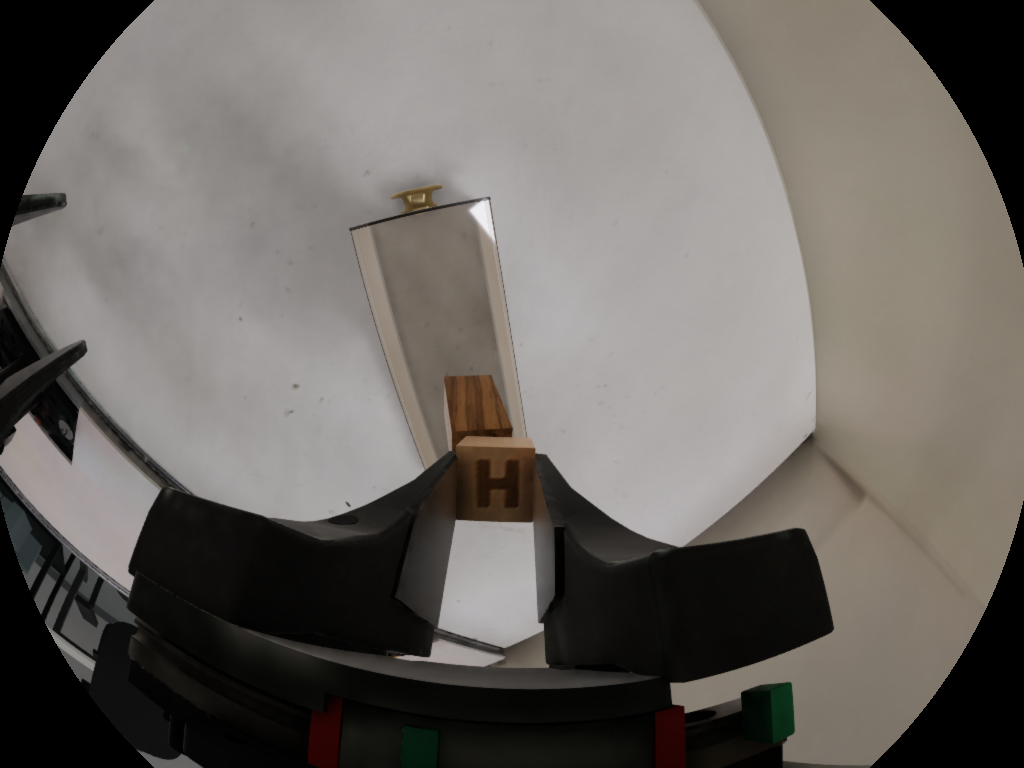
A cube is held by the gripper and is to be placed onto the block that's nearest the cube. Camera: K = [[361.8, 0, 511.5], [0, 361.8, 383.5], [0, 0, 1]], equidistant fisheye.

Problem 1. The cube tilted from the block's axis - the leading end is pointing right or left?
right

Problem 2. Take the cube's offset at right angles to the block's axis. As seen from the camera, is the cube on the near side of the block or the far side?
near

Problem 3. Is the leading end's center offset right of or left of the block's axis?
right

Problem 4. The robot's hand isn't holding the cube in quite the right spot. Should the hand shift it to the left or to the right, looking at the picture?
It should shift it to the left.

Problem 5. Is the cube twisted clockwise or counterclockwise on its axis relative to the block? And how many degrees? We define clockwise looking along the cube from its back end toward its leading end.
clockwise, 0.4°

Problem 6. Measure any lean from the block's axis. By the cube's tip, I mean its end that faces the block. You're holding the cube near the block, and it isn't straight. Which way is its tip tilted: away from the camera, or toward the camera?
away
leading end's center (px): (497,469)
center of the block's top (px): (481,454)
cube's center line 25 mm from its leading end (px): (495,482)
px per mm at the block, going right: 2.0
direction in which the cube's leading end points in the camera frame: [0.00, 0.02, 1.00]
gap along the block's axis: 15.0 mm
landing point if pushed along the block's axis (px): (492,449)
